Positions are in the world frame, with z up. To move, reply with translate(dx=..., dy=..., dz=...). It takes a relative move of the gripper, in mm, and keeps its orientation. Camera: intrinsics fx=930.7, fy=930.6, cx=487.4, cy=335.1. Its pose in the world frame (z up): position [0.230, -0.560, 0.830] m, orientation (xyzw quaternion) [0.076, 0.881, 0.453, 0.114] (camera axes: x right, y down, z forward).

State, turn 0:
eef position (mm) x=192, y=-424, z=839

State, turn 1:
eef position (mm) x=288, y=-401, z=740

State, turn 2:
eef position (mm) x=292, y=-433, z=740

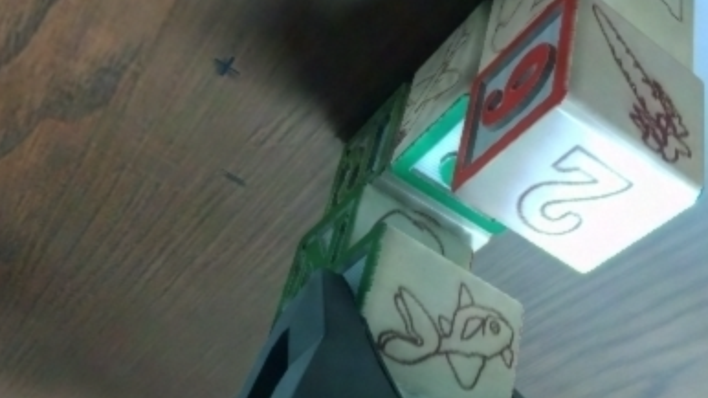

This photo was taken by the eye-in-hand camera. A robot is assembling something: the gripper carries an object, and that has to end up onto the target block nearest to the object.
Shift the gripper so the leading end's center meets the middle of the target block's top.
translate(dx=-7, dy=7, dz=-38)
